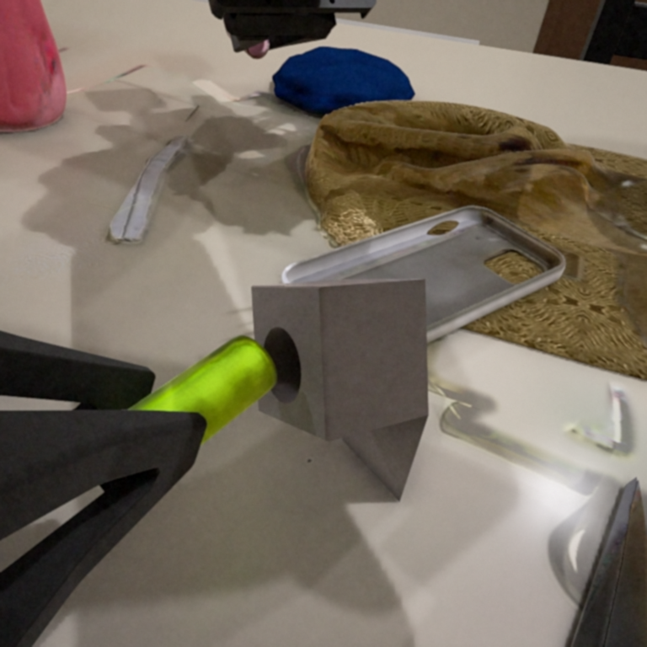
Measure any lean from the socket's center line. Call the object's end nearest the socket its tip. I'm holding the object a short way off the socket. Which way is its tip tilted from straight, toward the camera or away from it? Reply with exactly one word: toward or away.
away
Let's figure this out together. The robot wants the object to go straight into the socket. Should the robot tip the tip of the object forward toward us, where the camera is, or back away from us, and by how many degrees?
Forward toward us, 3 degrees.
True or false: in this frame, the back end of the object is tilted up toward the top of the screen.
False
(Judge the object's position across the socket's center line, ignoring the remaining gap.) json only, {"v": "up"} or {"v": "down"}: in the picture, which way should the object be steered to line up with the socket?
{"v": "down"}
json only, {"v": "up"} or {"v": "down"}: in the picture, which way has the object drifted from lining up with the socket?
{"v": "up"}
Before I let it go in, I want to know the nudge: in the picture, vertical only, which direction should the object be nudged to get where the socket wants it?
Down
